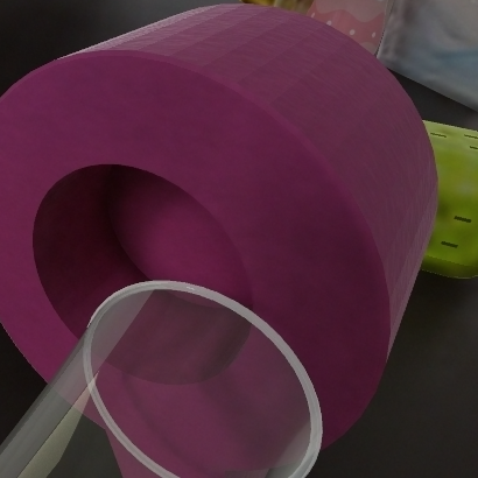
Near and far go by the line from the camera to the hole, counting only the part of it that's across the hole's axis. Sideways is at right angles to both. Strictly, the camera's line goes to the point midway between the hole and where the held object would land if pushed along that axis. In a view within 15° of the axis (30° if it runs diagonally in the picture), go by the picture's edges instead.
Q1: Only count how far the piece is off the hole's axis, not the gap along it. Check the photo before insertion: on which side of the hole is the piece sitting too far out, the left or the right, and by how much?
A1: The right, 23.1 mm
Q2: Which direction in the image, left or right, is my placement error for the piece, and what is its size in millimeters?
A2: Right, 23.1 mm
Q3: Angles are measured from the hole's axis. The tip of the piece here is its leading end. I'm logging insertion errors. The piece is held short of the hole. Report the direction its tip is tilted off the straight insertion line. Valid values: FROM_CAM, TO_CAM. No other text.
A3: FROM_CAM
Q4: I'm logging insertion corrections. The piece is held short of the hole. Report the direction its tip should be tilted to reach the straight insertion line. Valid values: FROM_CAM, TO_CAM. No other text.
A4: TO_CAM
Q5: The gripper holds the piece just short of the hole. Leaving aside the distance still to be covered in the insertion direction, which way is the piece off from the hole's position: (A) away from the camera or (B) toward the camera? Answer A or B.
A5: A
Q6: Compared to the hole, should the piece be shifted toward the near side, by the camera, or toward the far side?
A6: Toward the near side, 5.0 mm.
